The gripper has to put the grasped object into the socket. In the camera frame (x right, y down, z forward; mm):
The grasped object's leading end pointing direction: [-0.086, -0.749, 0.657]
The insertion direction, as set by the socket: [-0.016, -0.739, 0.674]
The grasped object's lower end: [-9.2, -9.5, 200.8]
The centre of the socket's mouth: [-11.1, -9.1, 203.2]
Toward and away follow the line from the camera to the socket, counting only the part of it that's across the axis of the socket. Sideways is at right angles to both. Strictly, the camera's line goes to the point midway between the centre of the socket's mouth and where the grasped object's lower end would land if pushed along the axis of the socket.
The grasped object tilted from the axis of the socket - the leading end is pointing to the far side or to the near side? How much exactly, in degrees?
Near side, 1°
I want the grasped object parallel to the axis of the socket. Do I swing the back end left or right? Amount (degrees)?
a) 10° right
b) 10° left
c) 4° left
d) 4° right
c
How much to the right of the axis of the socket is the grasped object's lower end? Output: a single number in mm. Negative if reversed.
1.8
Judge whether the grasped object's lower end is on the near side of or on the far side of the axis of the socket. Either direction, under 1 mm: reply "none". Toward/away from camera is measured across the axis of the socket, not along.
Near side
